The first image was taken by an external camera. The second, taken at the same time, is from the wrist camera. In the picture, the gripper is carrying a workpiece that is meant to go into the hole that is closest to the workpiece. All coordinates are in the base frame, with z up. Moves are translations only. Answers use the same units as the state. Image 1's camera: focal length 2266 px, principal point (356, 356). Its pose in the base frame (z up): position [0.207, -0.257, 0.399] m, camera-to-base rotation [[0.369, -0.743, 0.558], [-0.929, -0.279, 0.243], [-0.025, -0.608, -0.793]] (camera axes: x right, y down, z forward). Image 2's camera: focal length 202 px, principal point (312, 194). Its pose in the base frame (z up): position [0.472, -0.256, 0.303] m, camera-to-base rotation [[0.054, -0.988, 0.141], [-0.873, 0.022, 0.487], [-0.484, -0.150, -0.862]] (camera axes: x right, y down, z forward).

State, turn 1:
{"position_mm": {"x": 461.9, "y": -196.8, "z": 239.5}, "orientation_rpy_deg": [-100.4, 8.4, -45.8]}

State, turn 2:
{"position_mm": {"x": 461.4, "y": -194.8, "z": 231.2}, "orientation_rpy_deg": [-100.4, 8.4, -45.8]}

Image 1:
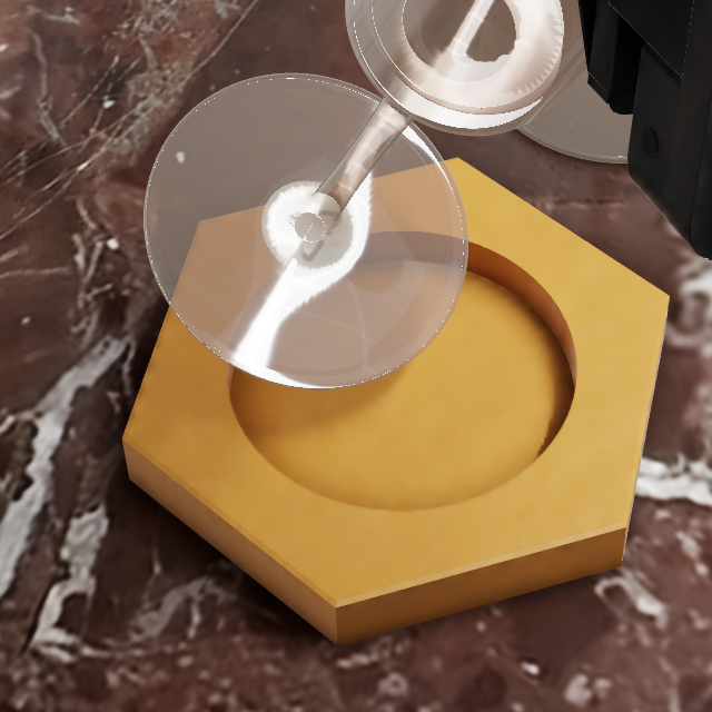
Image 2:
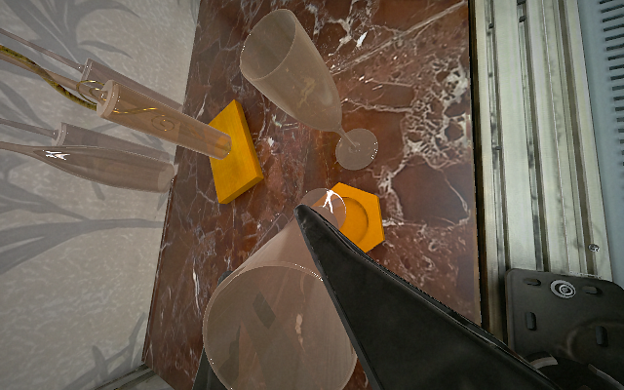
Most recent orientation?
[-100.4, 8.4, -45.8]
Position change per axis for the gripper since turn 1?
{"x": -0.5, "y": 2.0, "z": -8.3}
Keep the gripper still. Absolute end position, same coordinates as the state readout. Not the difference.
{"x": 461.4, "y": -194.8, "z": 231.2}
